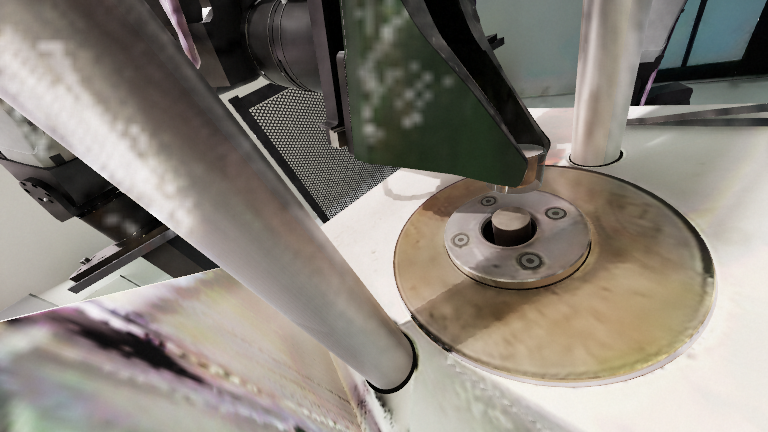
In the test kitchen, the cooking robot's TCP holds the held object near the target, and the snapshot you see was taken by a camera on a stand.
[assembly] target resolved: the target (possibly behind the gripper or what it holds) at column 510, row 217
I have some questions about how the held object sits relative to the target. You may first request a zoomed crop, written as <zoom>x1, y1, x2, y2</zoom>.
<zoom>460, 120, 580, 240</zoom>
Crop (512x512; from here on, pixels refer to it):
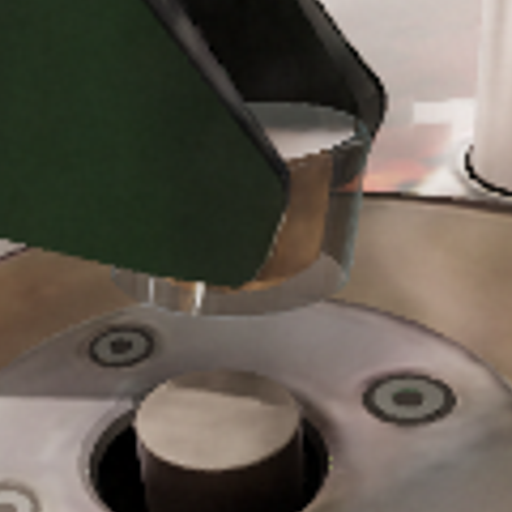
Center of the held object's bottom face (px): (225, 274)
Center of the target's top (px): (214, 415)
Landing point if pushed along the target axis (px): (234, 378)
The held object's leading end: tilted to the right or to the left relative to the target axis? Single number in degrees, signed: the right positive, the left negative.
-8
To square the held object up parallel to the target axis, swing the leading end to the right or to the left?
Right
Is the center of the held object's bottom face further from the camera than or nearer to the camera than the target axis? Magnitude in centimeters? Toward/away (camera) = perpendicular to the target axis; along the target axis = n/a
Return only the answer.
0.64 cm further
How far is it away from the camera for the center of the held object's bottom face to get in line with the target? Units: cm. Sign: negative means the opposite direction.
-0.64
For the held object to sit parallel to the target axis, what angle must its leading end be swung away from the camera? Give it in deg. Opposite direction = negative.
+12
